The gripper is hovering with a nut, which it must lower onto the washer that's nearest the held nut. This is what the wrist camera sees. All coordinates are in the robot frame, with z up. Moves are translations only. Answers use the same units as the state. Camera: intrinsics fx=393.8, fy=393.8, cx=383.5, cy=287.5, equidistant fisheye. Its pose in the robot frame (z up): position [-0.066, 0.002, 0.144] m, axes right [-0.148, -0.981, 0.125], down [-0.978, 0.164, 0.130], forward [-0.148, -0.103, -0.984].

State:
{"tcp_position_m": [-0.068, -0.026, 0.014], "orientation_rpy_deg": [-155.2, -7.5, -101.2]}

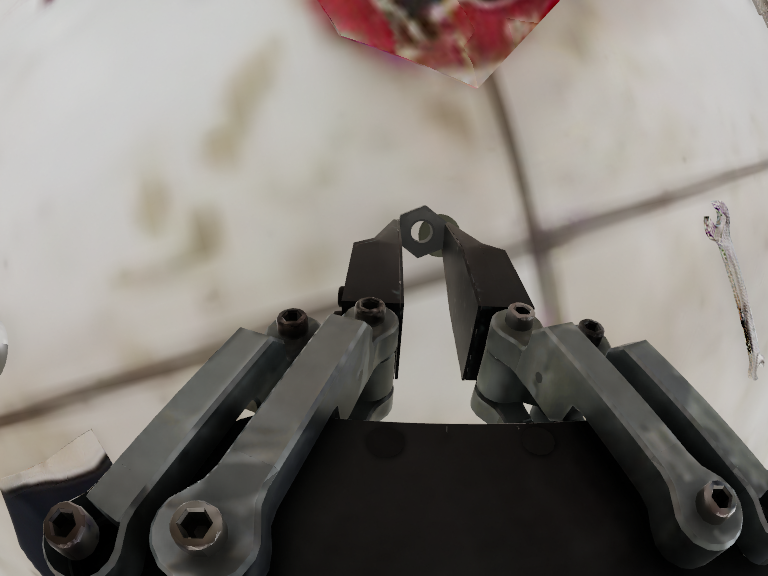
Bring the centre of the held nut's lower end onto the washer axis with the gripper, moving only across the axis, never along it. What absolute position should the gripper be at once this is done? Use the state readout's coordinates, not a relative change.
[-0.071, -0.035, 0.014]
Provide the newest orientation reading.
[-155.2, -7.5, -101.2]
